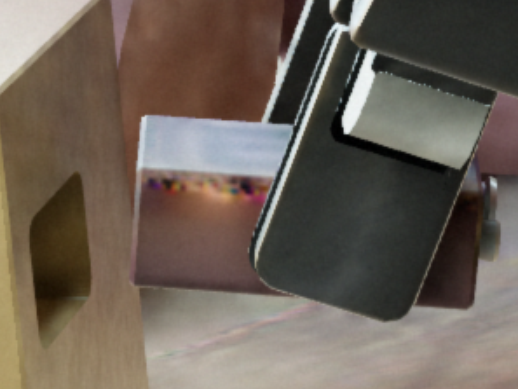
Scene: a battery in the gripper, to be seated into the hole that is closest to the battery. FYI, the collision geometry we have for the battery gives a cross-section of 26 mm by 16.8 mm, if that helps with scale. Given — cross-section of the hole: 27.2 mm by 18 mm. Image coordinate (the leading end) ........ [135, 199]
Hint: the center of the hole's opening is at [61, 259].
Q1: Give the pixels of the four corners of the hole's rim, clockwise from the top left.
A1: [80, 165], [93, 292], [41, 356], [27, 223]
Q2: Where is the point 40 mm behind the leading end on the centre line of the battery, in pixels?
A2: [436, 220]
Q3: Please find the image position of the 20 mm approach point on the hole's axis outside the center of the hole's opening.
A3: [207, 256]
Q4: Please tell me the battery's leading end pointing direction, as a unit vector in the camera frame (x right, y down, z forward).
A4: [-1.00, -0.07, 0.04]
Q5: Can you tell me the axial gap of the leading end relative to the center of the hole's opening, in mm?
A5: 9 mm
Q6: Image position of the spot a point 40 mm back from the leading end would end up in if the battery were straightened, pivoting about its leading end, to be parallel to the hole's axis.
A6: [432, 192]
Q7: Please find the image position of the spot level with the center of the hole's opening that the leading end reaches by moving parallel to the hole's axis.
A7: [69, 200]
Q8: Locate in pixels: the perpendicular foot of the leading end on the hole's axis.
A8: [127, 257]
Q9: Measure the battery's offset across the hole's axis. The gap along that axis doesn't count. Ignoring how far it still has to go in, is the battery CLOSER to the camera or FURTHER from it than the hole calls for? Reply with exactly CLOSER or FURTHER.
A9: FURTHER
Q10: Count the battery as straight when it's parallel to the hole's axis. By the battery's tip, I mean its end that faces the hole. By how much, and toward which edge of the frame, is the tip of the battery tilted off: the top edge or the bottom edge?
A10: 5° toward the top edge
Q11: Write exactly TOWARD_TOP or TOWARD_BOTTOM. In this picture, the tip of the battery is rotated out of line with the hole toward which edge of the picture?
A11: TOWARD_TOP
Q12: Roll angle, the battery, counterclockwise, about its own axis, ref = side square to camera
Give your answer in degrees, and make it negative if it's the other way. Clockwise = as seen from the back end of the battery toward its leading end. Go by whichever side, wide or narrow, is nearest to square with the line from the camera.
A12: 20
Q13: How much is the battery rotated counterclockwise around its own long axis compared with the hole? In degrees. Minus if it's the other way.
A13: 3
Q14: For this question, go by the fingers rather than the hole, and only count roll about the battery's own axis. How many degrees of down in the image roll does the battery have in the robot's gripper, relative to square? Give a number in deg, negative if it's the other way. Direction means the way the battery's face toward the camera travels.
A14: -4
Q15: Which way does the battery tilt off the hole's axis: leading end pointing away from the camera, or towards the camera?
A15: towards
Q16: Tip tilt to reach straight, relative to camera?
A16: 14° away from the camera.
